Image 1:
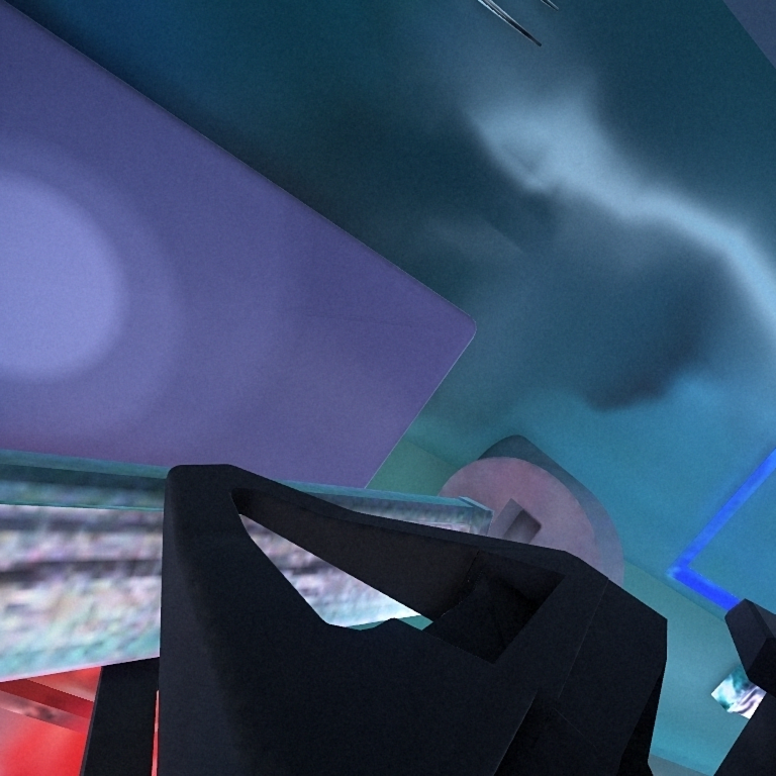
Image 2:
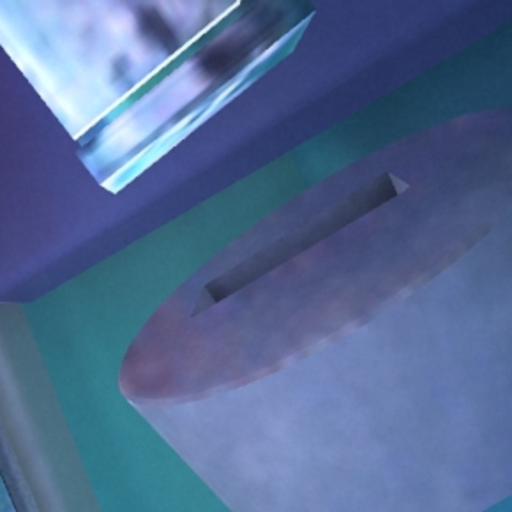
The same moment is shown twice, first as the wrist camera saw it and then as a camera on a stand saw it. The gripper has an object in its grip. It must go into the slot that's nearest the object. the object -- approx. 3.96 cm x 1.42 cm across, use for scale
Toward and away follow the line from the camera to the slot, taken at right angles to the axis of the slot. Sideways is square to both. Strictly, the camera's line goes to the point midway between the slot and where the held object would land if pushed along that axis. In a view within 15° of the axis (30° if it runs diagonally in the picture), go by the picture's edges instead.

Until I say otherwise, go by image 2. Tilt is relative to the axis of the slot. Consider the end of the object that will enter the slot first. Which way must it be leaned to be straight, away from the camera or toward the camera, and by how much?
Away from the camera, 6°
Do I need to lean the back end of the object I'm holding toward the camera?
Yes.
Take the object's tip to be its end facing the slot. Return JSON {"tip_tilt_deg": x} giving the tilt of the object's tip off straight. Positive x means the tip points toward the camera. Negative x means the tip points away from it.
{"tip_tilt_deg": 6}
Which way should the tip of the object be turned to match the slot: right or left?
Left
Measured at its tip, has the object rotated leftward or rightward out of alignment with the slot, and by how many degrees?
Rightward, 2°
